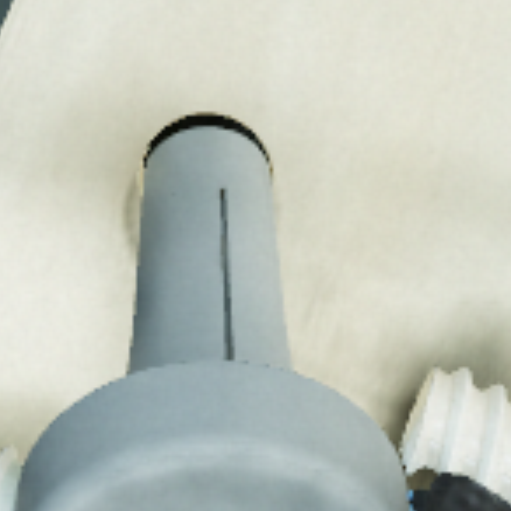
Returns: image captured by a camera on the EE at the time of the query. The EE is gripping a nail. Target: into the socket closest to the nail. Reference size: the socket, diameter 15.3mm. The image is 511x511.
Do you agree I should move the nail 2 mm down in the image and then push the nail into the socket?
Not yet. Swing the nail's rear end 26 degrees up in the image, pivoting on its leading end. Then make that move, and push it straight in.

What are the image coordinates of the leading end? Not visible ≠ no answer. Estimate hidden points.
(207, 178)

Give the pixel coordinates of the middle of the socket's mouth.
(206, 179)

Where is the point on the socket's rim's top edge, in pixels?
(206, 112)

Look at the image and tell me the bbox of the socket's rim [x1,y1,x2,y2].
[139, 113, 272, 246]

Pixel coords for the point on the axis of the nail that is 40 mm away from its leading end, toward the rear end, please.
(211, 459)

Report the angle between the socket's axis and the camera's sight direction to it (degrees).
11 degrees

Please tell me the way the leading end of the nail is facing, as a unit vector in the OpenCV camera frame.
[-0.02, -0.44, 0.90]

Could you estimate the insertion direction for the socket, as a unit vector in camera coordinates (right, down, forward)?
[-0.01, 0.00, 1.00]

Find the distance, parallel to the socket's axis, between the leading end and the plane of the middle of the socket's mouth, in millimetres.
Can't tell exactly when looking along the axis: roughly 0 to 12 mm. A look from the side would help.

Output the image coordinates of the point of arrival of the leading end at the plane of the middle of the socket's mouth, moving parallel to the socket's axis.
(206, 165)

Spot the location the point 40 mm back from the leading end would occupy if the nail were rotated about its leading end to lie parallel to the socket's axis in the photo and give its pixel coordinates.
(207, 266)
